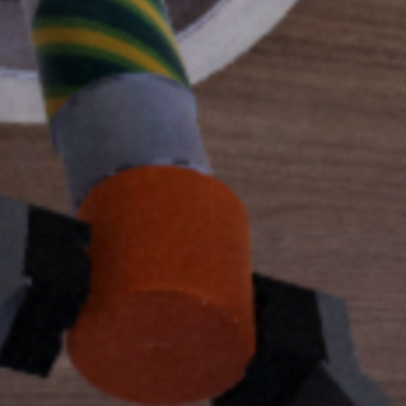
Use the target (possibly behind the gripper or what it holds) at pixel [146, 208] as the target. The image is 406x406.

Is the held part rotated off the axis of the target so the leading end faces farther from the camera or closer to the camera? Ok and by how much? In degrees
10° farther
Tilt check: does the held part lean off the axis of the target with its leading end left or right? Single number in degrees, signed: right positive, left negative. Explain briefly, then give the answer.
Leading end at (162, 228)
20 mm back along its center line: (159, 329)
If it were straight, that would be at (192, 338)
The difference has a component of 28.7 px left
At about 7.05 px/mm, that's 28.7 / 7.05 = 4.1 mm
Its tail end leans asin(4.1 / 20) = 12° that way, so its leading end points right
Final answer: +12
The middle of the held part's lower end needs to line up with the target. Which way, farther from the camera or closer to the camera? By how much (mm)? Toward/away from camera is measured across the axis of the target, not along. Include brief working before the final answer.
Leading end at (162, 228), target at (146, 208)
Gap along the axis ≈ 12.8 mm
Pushed straight on, it lands at (144, 164)
Its miss has a component of 42.6 px closer to the camera
Scale that way ≈ 3.73 px/mm
Offset = 42.6 / 3.73 = 11.4 mm
Final answer: 11.4 mm farther
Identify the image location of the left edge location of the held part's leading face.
(77, 238)
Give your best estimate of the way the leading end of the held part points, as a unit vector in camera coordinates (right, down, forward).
[0.07, -0.68, 0.73]
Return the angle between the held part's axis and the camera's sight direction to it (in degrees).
46
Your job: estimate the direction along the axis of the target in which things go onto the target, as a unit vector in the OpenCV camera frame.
[-0.17, -0.76, 0.63]
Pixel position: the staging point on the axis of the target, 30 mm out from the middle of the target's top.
(186, 362)
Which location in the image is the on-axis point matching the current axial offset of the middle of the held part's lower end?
(162, 271)
